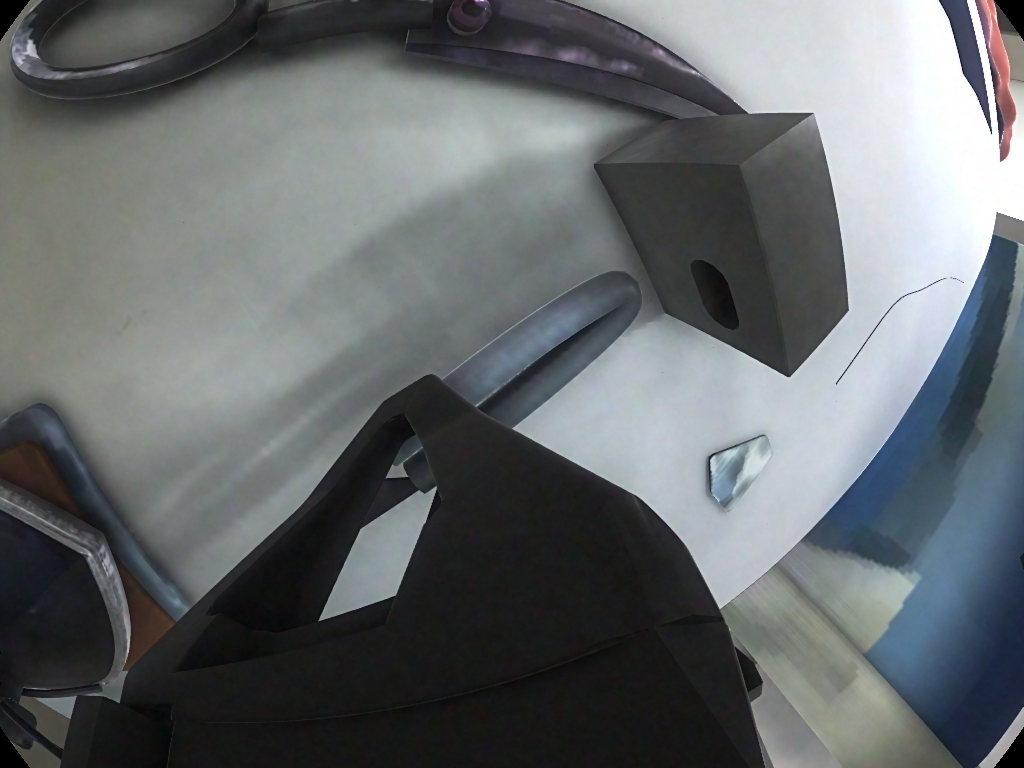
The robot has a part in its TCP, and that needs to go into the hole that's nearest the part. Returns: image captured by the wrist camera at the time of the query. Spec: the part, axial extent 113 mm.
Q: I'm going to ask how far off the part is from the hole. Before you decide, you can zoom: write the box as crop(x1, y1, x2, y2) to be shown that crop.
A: crop(470, 40, 850, 420)
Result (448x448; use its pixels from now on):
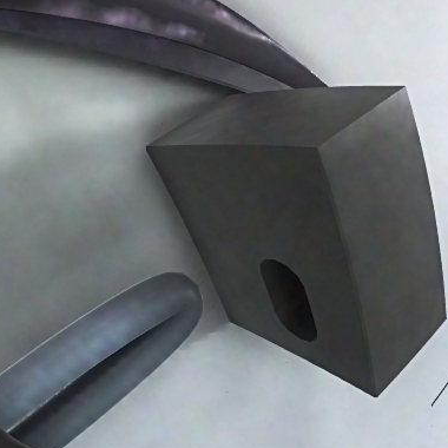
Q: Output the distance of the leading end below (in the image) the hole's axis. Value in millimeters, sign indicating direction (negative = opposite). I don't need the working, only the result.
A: -15.6
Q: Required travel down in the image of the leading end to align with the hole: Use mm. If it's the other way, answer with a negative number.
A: 15.6
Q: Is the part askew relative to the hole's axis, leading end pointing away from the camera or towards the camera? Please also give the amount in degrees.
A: 4 deg away
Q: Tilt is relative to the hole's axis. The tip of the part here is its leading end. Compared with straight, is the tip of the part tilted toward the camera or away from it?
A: The tip is tilted 4° away from the camera.
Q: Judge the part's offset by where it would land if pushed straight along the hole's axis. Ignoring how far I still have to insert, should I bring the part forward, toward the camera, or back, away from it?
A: I should bring it back.
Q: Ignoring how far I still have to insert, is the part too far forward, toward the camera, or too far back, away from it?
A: It's too far forward.
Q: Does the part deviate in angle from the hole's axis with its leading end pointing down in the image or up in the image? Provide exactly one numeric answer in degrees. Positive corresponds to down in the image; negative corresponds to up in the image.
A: 0
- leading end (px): (195, 287)
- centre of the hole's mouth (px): (289, 301)
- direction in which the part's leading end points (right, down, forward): [0.79, -0.61, 0.07]
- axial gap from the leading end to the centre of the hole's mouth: 21.6 mm
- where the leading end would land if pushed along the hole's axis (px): (264, 233)
